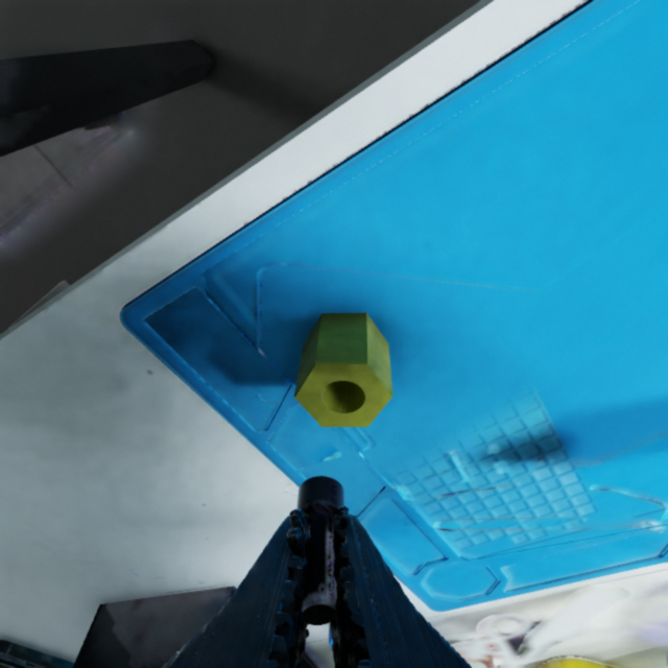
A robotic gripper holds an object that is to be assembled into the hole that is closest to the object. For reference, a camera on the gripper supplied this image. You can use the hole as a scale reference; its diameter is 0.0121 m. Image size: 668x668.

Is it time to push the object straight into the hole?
No. Swing the object's back end 3° left and 10° farther from the camera, pivoting on its leading end. Shift the object 3.9 mm right and 3.9 mm closer to the camera. Then guide it straight in.
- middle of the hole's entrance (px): (343, 397)
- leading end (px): (321, 493)
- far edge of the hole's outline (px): (341, 413)
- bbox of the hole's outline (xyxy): [321, 380, 365, 413]
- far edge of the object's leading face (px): (320, 510)
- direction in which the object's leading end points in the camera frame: [-0.02, -0.42, 0.91]
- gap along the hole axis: 27.9 mm
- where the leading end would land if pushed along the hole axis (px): (328, 406)
